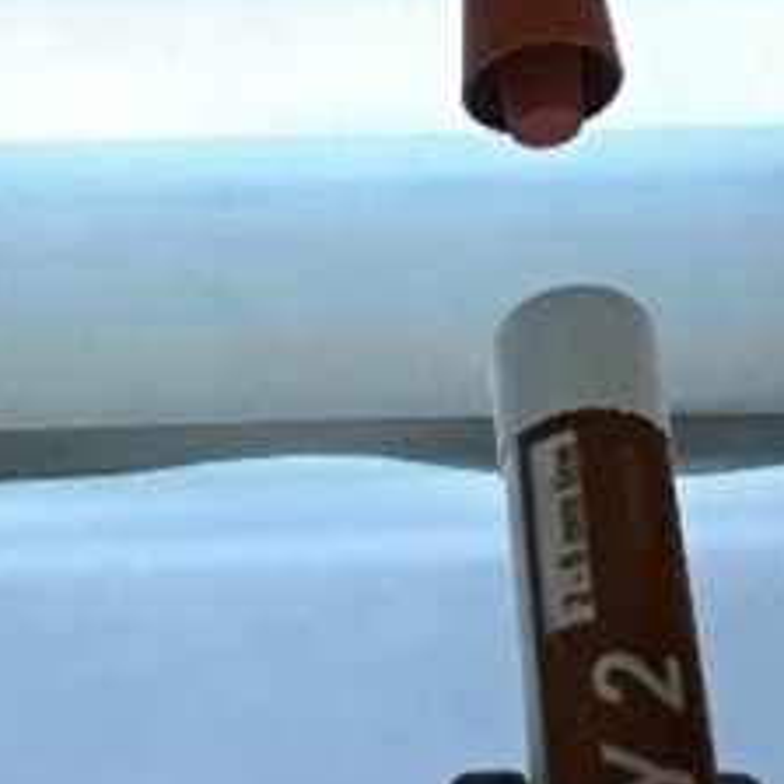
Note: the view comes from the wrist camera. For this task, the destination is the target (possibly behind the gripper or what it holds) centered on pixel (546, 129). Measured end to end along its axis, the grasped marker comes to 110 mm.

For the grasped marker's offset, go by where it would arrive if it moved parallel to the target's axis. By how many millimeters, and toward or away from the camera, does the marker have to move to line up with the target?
3.6 mm away from the camera.
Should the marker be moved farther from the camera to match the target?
Yes
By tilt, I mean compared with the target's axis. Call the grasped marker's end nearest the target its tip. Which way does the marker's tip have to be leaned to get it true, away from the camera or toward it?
Toward
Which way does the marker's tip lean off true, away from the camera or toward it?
Away
